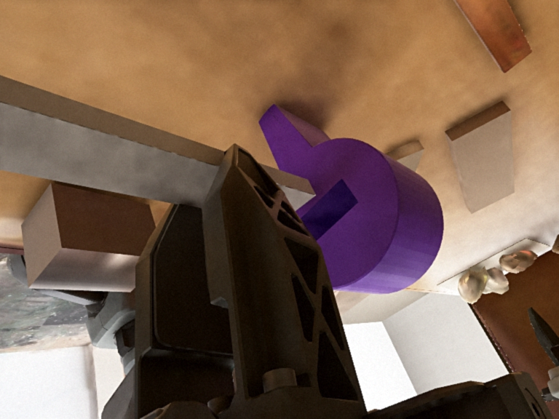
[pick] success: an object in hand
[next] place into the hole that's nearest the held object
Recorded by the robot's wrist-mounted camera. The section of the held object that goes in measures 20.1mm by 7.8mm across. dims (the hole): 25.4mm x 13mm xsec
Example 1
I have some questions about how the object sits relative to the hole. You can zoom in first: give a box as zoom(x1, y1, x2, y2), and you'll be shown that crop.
zoom(90, 30, 400, 340)
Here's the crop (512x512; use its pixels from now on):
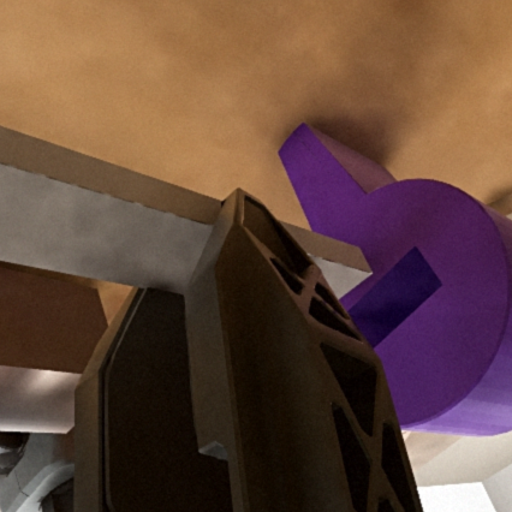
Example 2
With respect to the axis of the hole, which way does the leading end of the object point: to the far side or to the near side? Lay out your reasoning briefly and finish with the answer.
If it were straight, the object would be seen about 42° from end-on
It's seen about 38° from end-on
Its rear end leans 42 - 38 = 4° to the near side, so its leading end points to the far side
Answer: far side
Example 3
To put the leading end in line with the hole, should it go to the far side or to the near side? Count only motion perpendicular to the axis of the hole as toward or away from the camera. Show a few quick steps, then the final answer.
Leading end at (335, 284), hole at (391, 299)
Gap along the axis ≈ 11.7 mm
Pushed straight in, it lands at (364, 294)
Its miss has a component of 27.0 px to the far side
Scale that way ≈ 3.24 px/mm
Offset = 27.0 / 3.24 = 8.3 mm
Answer: near side
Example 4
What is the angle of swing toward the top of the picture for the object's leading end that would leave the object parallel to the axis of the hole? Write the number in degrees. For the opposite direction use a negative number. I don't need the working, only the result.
-1
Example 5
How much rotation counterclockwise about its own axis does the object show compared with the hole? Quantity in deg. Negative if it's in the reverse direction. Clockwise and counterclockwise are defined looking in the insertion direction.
-6
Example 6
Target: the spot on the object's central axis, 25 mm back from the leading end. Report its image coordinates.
(264, 265)
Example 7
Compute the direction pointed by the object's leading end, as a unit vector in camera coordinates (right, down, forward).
[0.61, 0.15, 0.77]
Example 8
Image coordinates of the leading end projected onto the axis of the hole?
(362, 290)
